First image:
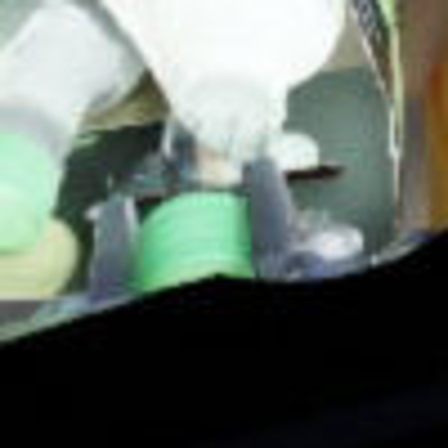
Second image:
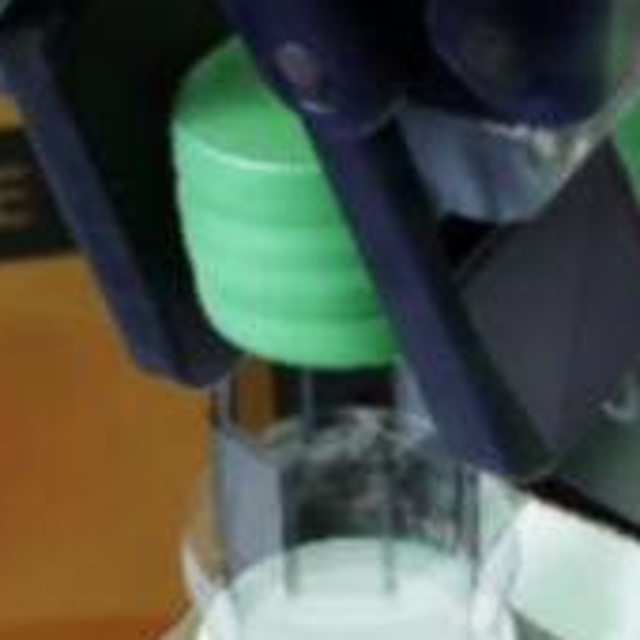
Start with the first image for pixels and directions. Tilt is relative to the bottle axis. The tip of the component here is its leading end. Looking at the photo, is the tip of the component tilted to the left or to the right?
To the left.
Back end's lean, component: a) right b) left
a
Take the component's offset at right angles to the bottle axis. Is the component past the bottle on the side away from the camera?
Yes
